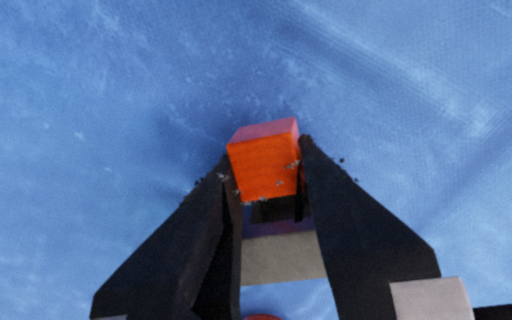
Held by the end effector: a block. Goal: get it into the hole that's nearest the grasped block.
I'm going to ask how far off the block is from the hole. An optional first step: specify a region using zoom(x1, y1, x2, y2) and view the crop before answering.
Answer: zoom(210, 100, 380, 270)
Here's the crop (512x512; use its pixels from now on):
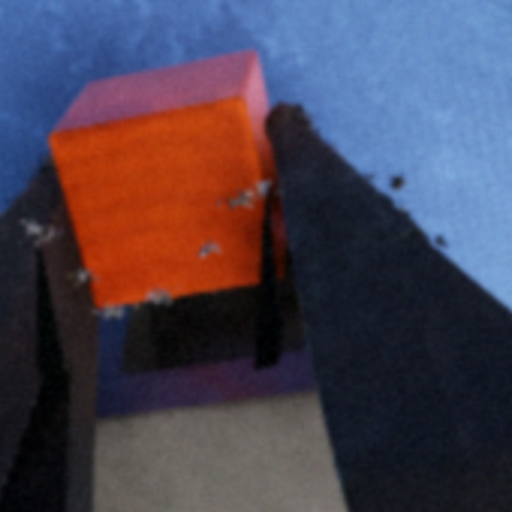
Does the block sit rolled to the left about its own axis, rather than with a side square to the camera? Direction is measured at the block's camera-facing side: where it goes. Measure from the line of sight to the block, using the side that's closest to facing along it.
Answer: yes
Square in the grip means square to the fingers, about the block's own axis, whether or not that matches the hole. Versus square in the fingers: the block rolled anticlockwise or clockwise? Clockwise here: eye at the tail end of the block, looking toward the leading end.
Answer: clockwise
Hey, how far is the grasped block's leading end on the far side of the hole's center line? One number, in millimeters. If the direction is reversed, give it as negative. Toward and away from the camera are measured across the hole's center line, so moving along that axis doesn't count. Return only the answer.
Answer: -7.0
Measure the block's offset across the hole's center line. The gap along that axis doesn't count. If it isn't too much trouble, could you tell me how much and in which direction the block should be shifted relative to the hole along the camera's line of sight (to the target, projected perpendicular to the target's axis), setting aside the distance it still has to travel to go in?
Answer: 7.0 mm away from the camera
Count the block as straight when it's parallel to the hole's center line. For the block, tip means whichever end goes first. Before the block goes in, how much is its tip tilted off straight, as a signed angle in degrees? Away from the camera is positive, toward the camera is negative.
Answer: -13°
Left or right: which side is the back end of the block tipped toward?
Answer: Right
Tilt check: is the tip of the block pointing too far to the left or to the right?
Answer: left
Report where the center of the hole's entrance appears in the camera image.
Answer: [214, 303]
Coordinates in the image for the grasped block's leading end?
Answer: [198, 257]
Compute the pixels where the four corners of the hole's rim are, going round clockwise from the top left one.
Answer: [137, 263], [302, 237], [305, 350], [119, 376]
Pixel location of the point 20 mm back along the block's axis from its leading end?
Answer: [165, 122]
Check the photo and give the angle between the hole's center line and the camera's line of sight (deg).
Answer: 53 degrees
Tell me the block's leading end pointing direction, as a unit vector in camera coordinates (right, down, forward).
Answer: [0.24, 0.92, 0.30]
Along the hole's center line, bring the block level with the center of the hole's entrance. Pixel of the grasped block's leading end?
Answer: [221, 332]
